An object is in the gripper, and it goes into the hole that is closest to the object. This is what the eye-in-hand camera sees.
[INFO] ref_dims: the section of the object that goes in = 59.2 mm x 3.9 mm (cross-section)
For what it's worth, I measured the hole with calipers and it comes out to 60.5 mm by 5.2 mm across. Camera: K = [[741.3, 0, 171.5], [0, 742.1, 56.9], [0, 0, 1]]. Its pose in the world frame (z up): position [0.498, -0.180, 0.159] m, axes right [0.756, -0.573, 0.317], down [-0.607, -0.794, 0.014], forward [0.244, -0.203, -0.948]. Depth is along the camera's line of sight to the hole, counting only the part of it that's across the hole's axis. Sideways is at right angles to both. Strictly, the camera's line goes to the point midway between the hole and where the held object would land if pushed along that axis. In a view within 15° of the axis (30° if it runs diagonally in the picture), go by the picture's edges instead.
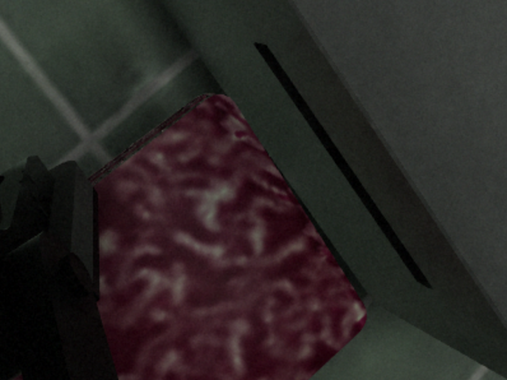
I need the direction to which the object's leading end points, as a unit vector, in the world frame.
[1.00, -0.05, 0.01]
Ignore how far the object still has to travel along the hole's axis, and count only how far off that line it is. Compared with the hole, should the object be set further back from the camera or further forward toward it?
Further forward
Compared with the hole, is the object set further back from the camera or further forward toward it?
Further back
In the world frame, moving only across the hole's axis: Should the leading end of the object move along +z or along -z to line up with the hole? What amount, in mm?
+z, 5 mm
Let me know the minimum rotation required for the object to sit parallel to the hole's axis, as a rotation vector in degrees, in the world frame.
[0, 1, 3]
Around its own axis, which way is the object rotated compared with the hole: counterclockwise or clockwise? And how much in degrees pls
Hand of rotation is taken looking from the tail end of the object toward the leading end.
Clockwise, 2.6 degrees
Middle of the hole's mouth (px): (346, 170)
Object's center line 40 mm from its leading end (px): (133, 343)
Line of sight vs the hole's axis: 71.5 degrees
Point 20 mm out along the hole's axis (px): (269, 240)
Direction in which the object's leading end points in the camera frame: [0.79, -0.57, 0.24]
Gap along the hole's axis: 10 mm
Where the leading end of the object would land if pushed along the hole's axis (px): (336, 172)
